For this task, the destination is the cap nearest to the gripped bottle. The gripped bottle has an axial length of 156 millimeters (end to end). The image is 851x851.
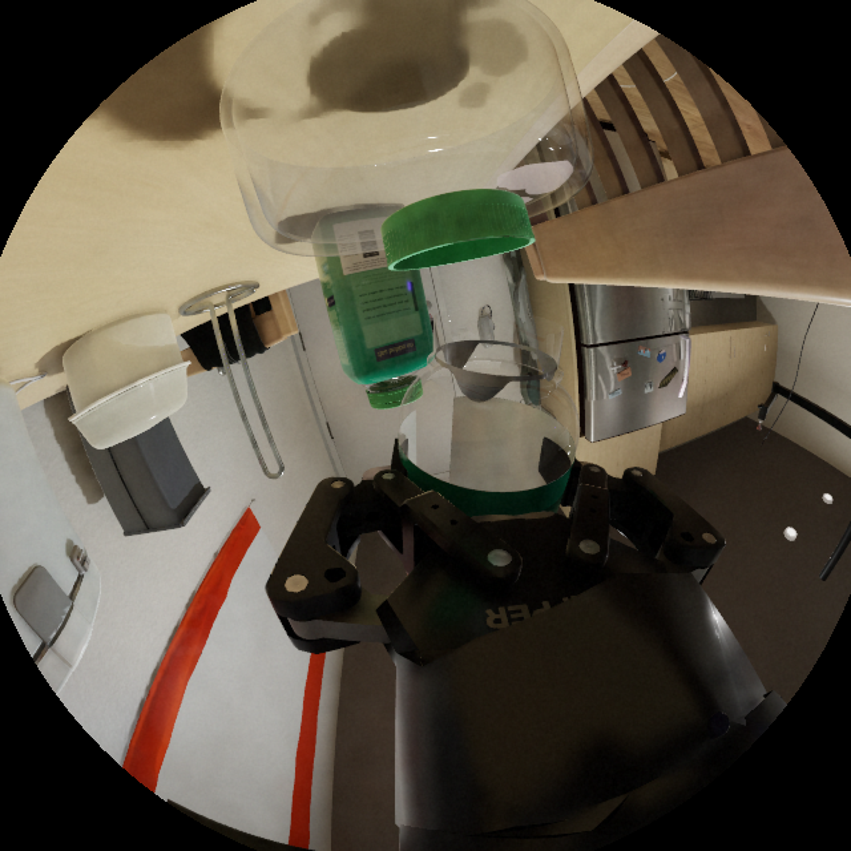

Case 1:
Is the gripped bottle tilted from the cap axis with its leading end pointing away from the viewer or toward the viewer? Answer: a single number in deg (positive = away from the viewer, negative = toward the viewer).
-5
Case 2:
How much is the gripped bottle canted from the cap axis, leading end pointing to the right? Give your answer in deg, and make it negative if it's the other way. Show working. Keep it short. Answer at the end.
Leading end at (499, 319)
50 mm back along its center line: (488, 431)
If it were straight, that would be at (514, 435)
The difference has a component of 25.5 px to the left
At about 2.26 px/mm, that's 25.5 / 2.26 = 11.3 mm
Its tail end leans asin(11.3 / 50) = 13° that way, so its leading end points to the right
Answer: 13
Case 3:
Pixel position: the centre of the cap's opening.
(461, 252)
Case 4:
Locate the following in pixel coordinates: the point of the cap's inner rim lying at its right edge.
(529, 242)
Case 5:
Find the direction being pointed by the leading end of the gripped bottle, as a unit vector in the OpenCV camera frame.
[0.00, -0.87, -0.49]
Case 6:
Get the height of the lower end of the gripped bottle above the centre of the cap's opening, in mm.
28.8 mm
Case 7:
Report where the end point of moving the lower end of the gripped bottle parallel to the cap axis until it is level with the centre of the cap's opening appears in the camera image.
(485, 246)
